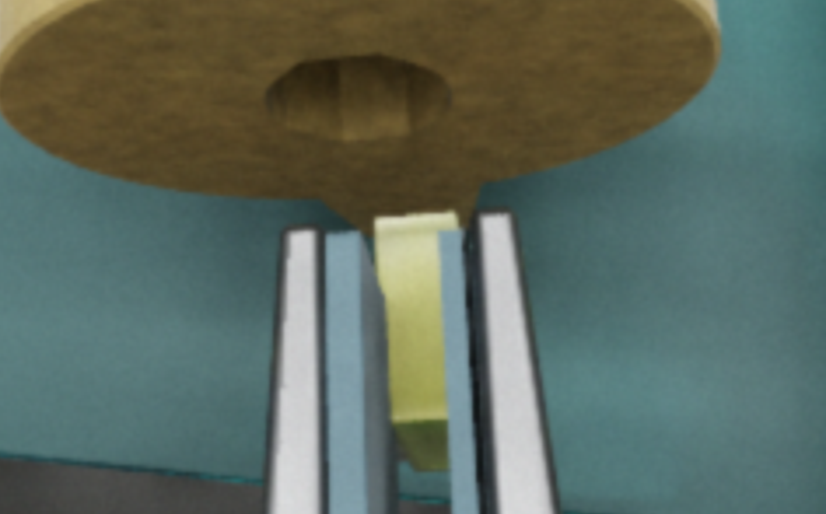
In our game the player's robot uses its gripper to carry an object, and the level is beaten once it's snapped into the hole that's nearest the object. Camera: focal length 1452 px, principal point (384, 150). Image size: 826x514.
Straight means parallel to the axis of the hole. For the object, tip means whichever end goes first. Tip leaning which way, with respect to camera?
Away from the camera.

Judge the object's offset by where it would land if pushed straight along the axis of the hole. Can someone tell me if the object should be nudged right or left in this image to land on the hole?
It should be nudged left.

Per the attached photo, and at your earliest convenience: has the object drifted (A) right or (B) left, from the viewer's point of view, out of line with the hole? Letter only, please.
A

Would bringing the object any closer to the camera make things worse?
No

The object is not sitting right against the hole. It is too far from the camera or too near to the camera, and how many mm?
Too far from the camera, by 2.5 mm.

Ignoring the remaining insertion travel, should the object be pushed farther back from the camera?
No.
